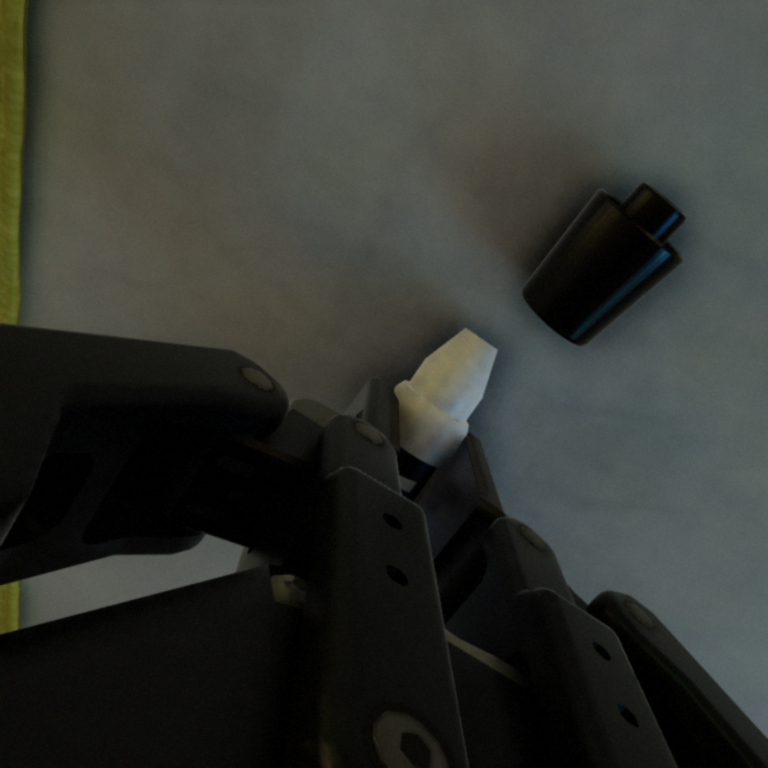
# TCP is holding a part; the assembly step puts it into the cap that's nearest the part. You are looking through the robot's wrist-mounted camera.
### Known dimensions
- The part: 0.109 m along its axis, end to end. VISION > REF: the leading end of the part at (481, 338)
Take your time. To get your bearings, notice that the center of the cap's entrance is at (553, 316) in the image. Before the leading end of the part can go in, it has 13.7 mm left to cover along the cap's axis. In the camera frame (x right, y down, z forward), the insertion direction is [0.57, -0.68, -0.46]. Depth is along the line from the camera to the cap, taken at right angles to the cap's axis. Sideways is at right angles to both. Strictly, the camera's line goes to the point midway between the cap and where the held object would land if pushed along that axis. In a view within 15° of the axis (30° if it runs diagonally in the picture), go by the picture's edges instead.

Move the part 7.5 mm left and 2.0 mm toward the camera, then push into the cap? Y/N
No. That move goes the wrong way. Tilt the part's rear end 7 degrees left and 19 degrees away from the camera, pivoting on its leading end. Shift the part 7.5 mm right and 2.0 mm toward the camera. Then push it straight in.
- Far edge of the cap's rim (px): (558, 309)
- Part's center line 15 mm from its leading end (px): (440, 397)
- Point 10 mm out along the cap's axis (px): (519, 352)
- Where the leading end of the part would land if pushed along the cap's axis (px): (526, 289)
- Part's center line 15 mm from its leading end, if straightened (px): (437, 387)
